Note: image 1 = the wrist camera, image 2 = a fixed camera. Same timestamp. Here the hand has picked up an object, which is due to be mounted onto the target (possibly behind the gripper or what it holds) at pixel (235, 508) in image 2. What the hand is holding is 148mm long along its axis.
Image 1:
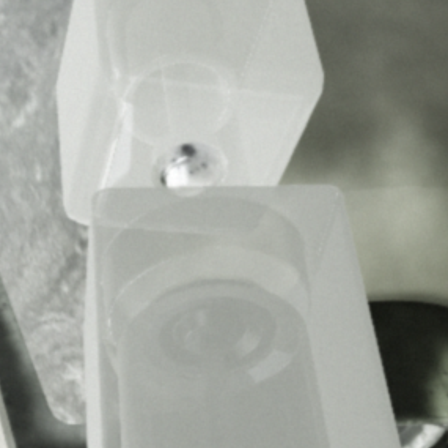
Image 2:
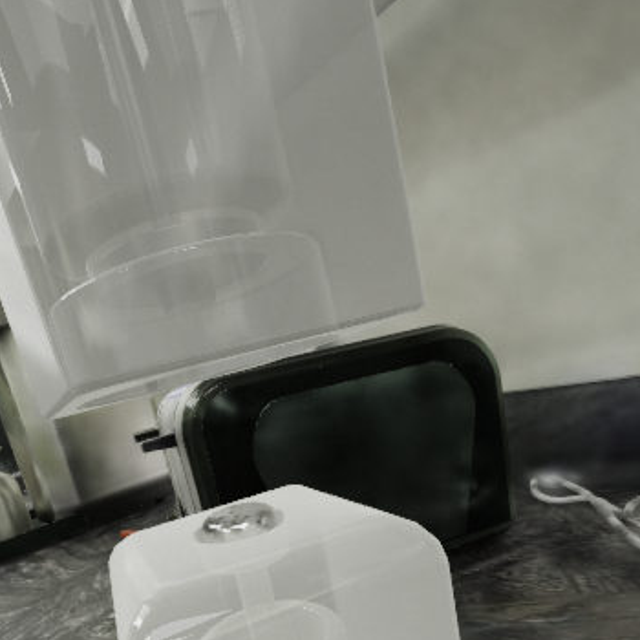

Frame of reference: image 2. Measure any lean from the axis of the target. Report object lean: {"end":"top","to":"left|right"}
{"end":"top","to":"left"}

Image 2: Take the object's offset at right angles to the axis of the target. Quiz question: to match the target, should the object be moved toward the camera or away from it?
Away from it

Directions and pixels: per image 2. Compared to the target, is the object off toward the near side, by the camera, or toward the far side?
Toward the near side, 2 mm.

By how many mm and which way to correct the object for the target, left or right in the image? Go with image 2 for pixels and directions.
1 mm left

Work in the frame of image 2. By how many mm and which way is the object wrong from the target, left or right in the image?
1 mm right

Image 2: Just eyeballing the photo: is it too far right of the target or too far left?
It's too far right.
